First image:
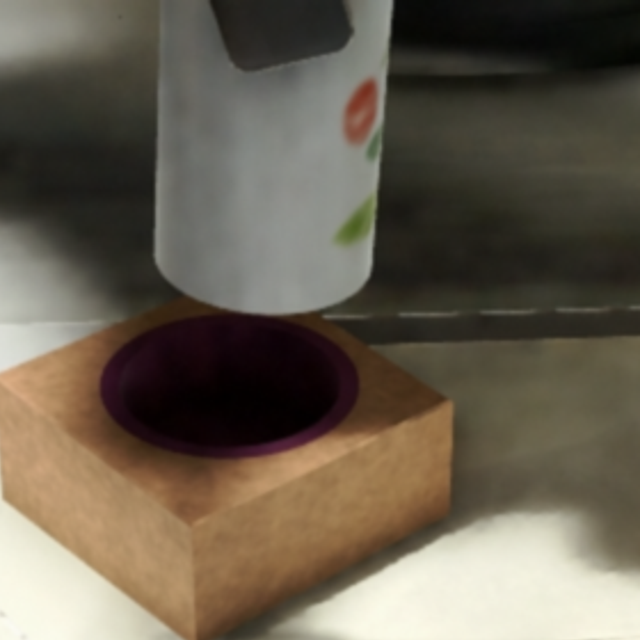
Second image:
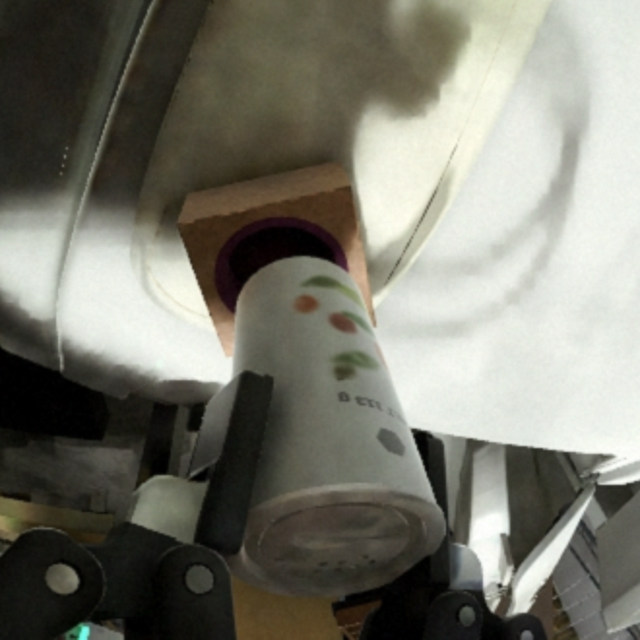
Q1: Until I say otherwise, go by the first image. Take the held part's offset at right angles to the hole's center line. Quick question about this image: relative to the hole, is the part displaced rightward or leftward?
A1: It's displaced rightward.

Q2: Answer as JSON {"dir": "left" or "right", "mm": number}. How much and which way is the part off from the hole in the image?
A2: {"dir": "right", "mm": 7}

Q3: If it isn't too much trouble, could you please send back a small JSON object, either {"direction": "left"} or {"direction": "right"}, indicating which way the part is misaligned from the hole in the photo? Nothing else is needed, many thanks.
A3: {"direction": "right"}

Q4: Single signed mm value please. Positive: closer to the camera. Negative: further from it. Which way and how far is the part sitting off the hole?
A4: 2

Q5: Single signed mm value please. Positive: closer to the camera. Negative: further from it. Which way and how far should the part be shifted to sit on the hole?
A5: -2

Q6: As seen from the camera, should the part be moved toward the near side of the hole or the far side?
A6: far

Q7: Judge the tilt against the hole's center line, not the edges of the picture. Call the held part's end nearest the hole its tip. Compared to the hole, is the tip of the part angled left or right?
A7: Left.

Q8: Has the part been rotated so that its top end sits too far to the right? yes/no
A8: yes
